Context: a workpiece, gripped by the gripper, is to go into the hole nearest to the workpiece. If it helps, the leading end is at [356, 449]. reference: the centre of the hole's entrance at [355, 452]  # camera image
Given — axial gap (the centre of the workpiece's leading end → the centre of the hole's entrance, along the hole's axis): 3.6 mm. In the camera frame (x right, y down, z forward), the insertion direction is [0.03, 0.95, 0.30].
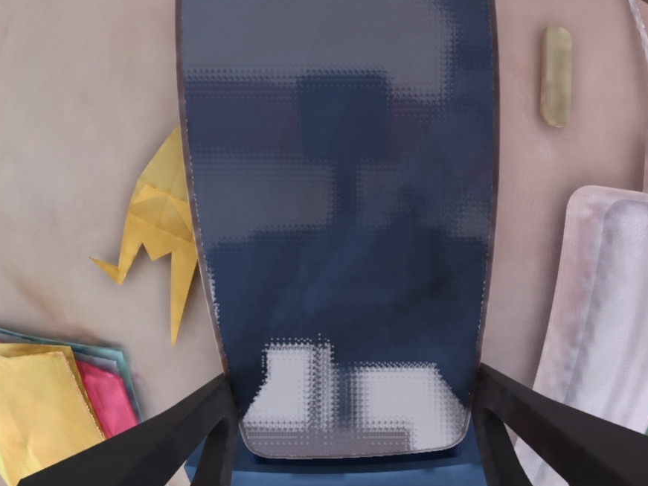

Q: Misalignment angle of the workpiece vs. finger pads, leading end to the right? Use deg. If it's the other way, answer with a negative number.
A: 1.1
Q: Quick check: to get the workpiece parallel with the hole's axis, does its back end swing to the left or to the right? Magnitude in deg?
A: right, 0.9 degrees
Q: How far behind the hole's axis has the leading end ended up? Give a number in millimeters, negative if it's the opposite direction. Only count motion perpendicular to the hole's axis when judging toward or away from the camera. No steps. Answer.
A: -2.1
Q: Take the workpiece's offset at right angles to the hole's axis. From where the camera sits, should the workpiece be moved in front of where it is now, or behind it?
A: behind
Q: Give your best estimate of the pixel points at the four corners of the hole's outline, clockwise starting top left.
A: [252, 440], [456, 433], [465, 456], [245, 463]
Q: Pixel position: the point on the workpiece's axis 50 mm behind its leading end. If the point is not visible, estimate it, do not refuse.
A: [350, 333]
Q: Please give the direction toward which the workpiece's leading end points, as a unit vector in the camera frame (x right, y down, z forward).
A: [0.04, 0.93, 0.37]
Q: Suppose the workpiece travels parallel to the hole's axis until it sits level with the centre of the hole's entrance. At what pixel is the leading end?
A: [356, 456]
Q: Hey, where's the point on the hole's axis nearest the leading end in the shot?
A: [355, 445]
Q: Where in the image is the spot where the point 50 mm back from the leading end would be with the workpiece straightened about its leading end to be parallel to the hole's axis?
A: [353, 326]
